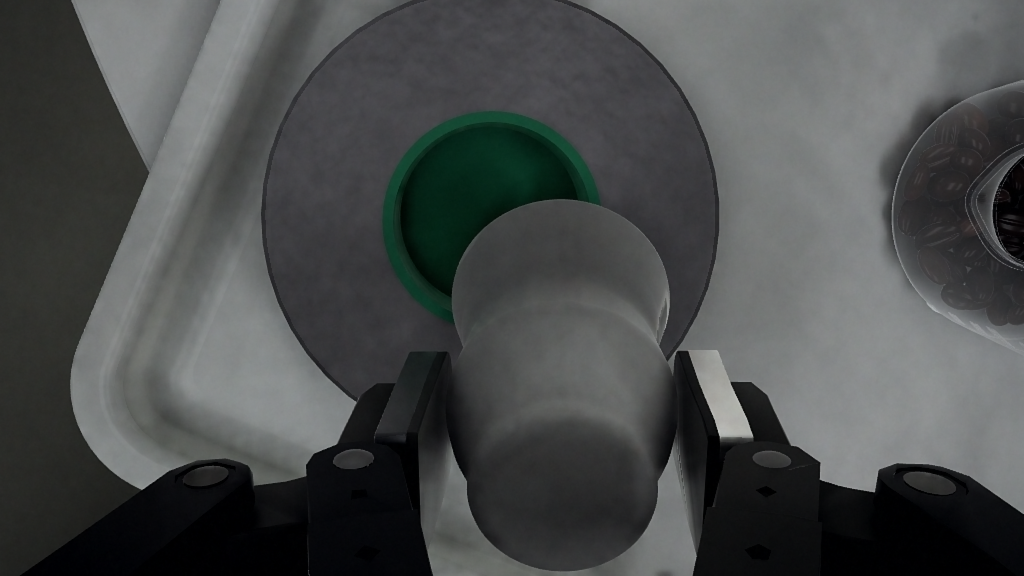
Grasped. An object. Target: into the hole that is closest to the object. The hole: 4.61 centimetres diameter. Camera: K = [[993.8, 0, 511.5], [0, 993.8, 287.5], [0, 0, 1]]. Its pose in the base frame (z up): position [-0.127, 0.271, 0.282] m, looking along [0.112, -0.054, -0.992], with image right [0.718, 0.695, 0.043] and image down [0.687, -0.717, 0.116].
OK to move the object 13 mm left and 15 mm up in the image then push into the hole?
No. Tilt the object's rear end 5 degrees right and 17 degrees up in the image, pivoting on its leading end. Then make that move, and push it straight in.
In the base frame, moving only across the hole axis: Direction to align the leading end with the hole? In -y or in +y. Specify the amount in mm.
+y, 1 mm
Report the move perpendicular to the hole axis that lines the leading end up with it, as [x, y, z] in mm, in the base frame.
[-20.0, 1.5, 0.0]
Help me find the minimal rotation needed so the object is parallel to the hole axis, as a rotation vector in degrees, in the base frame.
[-16, -9, 0]
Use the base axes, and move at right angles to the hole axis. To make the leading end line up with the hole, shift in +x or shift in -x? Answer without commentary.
-x
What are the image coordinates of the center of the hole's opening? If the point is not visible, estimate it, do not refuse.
(492, 222)
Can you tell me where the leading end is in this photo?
(560, 300)
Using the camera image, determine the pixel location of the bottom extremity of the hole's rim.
(492, 320)
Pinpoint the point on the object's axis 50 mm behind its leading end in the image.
(561, 430)
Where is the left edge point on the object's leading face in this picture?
(452, 297)
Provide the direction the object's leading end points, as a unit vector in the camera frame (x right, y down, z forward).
[0.04, -0.41, 0.91]
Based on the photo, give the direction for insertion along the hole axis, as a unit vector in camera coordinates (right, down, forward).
[-0.04, -0.12, 0.99]
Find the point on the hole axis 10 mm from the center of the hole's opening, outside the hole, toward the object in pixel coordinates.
(493, 224)
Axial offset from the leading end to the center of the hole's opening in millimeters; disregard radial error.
Can't tell exactly from nearly end-on: about 9 to 33 mm. A look from the side would settle it.
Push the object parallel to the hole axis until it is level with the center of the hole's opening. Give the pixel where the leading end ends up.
(549, 286)
